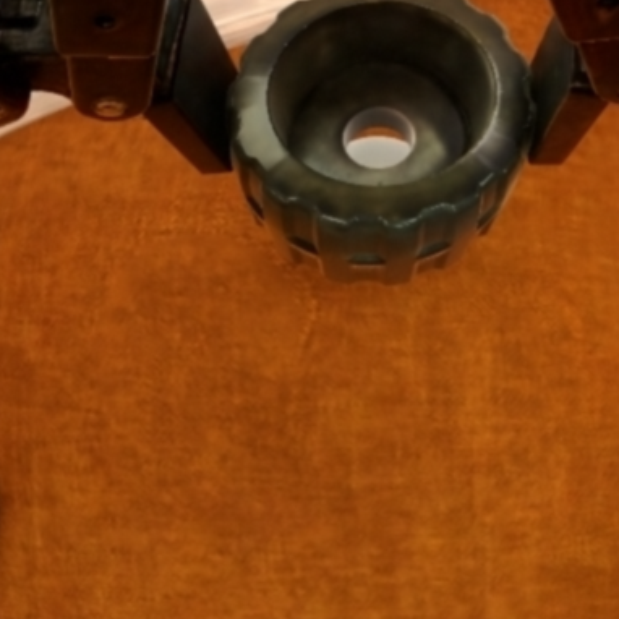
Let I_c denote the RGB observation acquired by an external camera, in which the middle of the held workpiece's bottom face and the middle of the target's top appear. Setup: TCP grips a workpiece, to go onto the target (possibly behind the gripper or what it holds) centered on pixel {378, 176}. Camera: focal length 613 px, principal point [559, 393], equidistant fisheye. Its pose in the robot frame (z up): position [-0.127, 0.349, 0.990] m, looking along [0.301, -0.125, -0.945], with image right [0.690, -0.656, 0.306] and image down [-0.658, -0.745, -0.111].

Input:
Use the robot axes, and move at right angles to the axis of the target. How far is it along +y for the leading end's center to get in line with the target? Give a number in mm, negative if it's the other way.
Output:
-2.0
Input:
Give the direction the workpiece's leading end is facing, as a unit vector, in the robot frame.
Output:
[0.02, 0.00, -1.00]
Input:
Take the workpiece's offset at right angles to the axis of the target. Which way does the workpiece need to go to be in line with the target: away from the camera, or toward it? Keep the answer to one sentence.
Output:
It needs to go toward the camera.
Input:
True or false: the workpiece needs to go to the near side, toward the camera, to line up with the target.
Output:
True
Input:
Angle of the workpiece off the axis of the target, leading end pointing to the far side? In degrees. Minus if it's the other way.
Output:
0
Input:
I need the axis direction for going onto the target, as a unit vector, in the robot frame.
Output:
[0.00, 0.00, -1.00]
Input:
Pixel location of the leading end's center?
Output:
[377, 158]
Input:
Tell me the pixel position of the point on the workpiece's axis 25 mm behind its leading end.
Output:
[381, 97]
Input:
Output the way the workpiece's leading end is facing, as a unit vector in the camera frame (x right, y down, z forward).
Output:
[-0.29, 0.10, 0.95]
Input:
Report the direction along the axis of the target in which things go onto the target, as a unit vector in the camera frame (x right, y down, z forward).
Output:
[-0.31, 0.11, 0.95]
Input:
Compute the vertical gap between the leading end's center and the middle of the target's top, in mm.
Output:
4.7 mm
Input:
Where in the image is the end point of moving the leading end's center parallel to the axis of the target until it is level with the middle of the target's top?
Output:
[377, 167]
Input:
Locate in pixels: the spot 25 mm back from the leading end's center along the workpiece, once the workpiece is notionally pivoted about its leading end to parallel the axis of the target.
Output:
[383, 96]
